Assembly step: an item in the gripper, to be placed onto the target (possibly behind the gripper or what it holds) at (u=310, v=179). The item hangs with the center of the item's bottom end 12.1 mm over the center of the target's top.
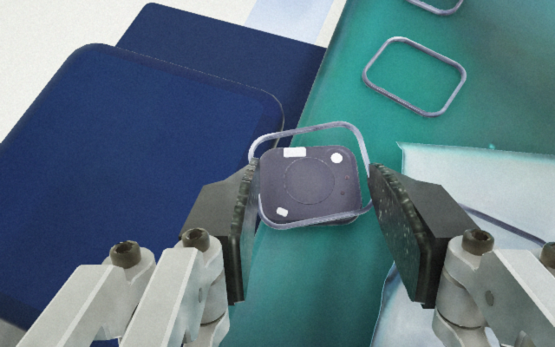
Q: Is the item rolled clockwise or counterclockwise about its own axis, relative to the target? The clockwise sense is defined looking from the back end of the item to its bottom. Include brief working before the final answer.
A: Across its bottom, its midline runs from (253, 185) to (368, 163)
Matched to the target, that would run from (252, 174) to (370, 173)
So it's rolled about 11° counterclockwise
=> counterclockwise
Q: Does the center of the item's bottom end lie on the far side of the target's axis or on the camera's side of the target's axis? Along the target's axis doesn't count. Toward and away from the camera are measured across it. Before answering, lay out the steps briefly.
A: Bottom at (311, 174), target at (310, 179)
Gap along the axis ≈ 12.1 mm
Pushed straight on, it lands at (309, 186)
Its miss has a component of 7.0 px towards the camera
Scale that way ≈ 2.3 px/mm
Offset = 7.0 / 2.3 = 3.0 mm
=> camera's side
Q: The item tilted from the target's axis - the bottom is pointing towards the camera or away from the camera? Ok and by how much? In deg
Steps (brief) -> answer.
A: If it were straight, the item would be seen about 24° from end-on
It's seen about 18° from end-on
Its back end leans 24 - 18 = 6° towards the camera, so its bottom points away from the camera
=> 6° away
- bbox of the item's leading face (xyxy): [249, 123, 376, 229]
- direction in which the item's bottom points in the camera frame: [0.03, 0.30, 0.95]
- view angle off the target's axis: 23°
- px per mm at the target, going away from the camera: 2.3
